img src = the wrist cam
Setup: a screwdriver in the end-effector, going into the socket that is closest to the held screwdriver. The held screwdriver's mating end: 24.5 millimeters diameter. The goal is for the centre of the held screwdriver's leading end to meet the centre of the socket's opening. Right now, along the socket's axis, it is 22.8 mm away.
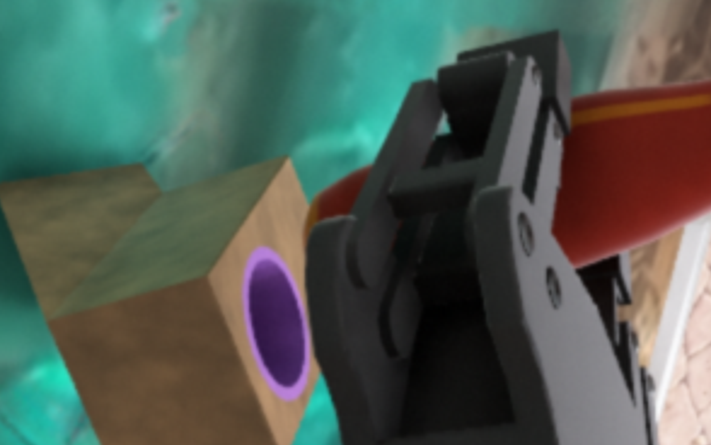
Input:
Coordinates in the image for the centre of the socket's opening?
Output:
[277, 321]

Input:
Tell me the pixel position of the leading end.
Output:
[312, 253]

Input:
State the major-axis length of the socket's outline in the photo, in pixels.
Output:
132

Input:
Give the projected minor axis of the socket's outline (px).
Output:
51

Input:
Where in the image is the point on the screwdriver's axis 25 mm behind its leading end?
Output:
[444, 215]

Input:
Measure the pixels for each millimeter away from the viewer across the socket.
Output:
1.9

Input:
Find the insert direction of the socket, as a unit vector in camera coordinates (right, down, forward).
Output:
[-0.93, 0.31, 0.20]

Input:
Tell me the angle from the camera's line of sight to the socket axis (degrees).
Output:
67

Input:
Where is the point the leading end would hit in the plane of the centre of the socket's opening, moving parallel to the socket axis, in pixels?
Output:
[198, 285]

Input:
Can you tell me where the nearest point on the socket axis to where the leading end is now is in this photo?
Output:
[379, 294]

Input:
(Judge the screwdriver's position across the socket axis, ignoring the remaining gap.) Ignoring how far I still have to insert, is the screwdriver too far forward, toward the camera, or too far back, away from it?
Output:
It's too far forward.

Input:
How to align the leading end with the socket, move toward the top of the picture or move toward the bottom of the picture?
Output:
down

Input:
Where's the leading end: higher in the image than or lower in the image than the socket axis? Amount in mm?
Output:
10.5 mm higher
